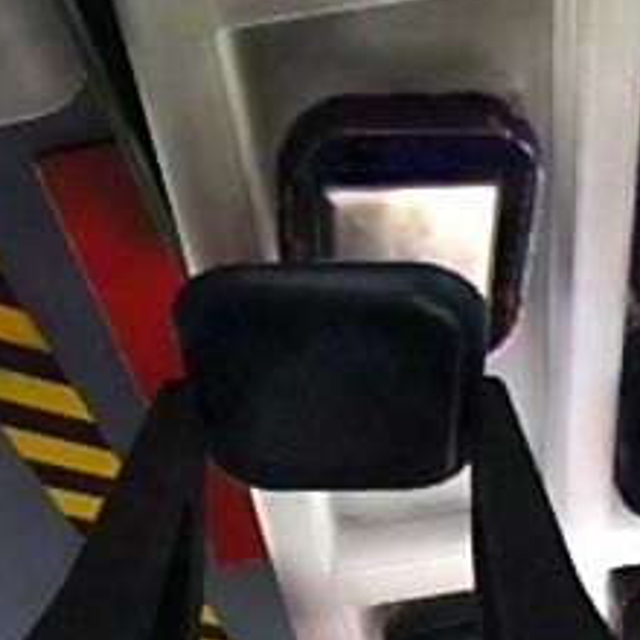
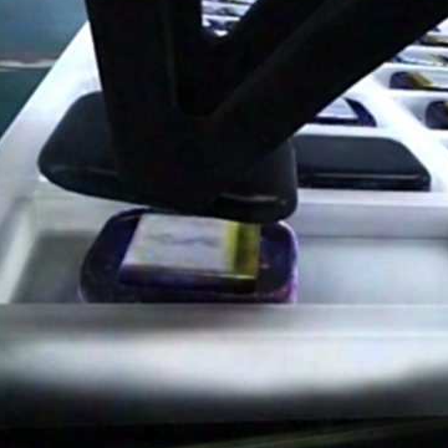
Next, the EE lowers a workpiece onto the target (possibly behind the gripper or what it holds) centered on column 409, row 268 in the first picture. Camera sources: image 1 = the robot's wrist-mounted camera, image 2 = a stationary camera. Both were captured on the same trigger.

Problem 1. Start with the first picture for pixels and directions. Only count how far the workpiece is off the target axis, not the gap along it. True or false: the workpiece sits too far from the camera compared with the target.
False
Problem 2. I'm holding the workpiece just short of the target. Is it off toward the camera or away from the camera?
It's off toward the camera.
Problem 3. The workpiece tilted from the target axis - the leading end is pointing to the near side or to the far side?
near side
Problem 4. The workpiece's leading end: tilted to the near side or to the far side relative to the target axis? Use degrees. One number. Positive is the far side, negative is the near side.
-7
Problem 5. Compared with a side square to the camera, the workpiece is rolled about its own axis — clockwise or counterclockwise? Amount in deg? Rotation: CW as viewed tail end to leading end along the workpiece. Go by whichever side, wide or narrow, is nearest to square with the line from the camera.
counterclockwise, 4 degrees
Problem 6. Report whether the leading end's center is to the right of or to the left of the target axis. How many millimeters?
left, 13 mm
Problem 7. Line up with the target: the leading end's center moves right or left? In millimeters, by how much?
right, 13 mm
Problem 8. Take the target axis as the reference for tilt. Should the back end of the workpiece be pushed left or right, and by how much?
Right, 7°
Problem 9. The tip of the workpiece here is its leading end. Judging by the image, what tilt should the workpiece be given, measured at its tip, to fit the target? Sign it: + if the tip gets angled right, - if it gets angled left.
-7°
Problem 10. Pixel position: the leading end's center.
x=335, y=384
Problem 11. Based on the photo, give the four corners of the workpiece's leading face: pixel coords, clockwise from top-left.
x=154, y=262, x=495, y=258, x=474, y=478, x=214, y=481
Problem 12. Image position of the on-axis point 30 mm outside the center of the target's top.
x=437, y=410
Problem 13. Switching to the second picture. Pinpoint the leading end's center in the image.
x=179, y=156
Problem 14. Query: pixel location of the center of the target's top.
x=195, y=241
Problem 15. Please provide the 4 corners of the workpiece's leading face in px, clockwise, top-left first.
x=80, y=92, x=292, y=135, x=300, y=234, x=19, y=184
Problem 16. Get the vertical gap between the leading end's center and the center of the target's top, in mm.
26 mm
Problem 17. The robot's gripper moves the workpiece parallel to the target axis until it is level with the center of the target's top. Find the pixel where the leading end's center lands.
x=177, y=271
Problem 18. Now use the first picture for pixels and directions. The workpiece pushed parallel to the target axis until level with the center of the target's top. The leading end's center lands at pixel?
x=322, y=261
